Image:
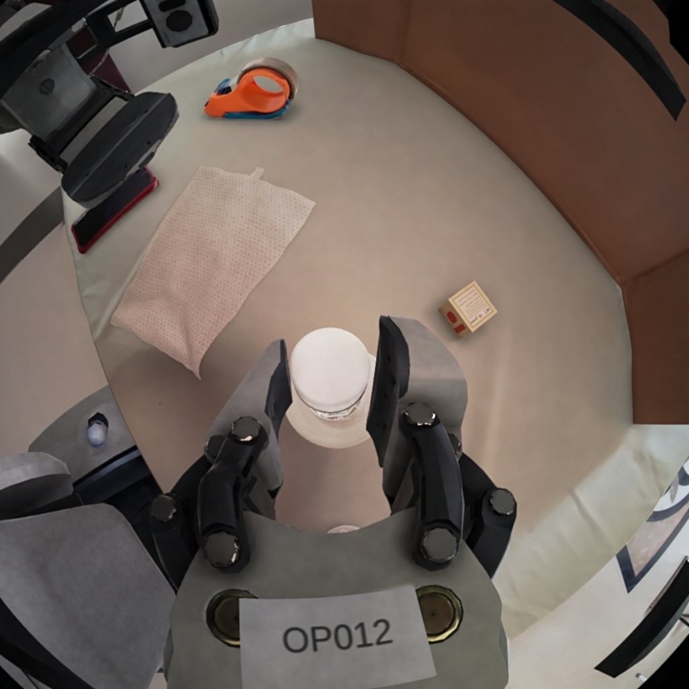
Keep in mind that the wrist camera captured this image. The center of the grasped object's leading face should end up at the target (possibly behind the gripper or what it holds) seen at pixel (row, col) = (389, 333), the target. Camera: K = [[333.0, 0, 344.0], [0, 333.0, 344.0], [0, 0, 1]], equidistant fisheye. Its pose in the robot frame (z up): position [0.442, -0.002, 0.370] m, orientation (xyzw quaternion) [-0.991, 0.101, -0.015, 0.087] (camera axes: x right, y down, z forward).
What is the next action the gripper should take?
Tilt the grasped object's top 7.6° toward the bottom of the picture, pivoting on its lower end. Shift the grasped object 1 mm to the right and 5 mm toward the bottom of the picture. Then push it straight on.
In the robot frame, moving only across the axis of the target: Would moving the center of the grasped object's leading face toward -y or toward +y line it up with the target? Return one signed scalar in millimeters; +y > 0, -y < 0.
-5
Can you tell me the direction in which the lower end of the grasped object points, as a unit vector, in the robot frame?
[-0.03, -0.13, -0.99]
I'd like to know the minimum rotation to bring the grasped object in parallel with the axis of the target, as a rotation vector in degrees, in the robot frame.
[7, -2, 0]
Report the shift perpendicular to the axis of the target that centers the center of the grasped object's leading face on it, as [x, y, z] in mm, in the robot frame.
[-0.1, -5.3, 0.0]
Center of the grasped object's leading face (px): [330, 376]
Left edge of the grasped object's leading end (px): [293, 376]
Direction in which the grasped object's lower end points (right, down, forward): [-0.02, 0.30, 0.95]
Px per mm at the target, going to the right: 2.2
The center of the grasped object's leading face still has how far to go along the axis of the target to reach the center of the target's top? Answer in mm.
Hard to tell from nearly end-on: roughly 0 to 13 mm. A look from the side would settle it.
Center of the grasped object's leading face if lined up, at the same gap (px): [332, 388]
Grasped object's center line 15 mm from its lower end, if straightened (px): [329, 373]
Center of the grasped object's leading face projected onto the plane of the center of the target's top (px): [330, 377]
